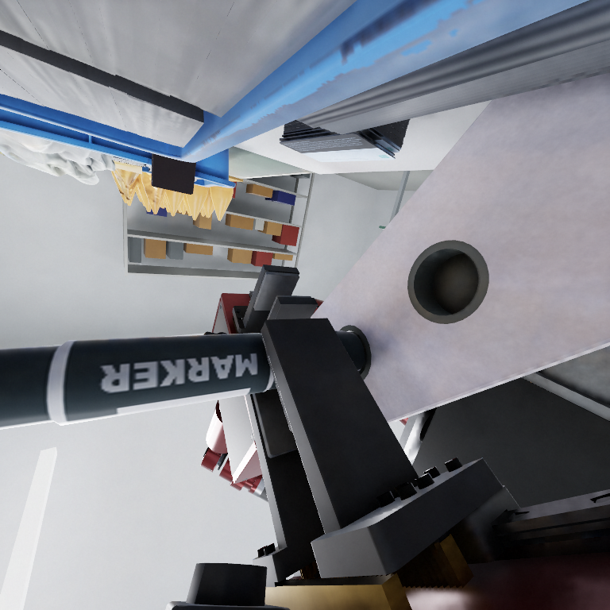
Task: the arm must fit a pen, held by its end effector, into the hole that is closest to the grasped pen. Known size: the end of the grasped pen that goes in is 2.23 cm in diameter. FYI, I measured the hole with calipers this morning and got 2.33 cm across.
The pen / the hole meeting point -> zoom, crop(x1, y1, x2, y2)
crop(170, 240, 450, 520)
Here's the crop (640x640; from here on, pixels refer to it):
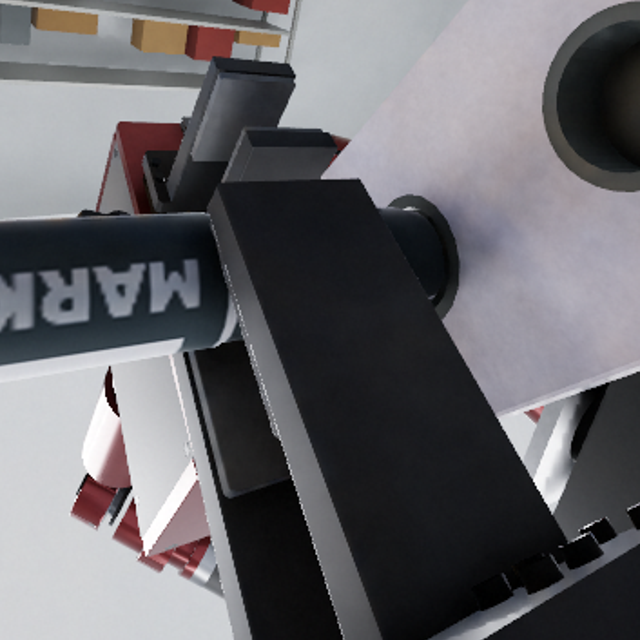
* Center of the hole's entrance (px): (412, 260)
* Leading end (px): (410, 258)
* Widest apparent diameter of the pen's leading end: 99 px
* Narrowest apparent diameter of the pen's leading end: 63 px
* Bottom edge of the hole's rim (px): (419, 314)
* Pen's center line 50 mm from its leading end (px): (192, 280)
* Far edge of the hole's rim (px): (380, 262)
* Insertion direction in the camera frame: [0.86, 0.02, 0.50]
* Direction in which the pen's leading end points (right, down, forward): [0.86, 0.02, 0.52]
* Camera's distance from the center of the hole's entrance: 13.6 cm
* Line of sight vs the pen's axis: 49.7°
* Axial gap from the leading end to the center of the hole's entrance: 2.2 mm
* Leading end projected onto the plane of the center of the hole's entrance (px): (417, 257)
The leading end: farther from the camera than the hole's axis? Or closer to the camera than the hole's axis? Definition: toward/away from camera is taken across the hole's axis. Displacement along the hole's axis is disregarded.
Closer
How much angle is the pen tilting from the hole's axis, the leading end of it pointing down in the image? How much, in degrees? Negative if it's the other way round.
-0.2
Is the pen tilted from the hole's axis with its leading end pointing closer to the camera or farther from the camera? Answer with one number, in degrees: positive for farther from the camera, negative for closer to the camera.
0.8
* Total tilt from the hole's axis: 0.8°
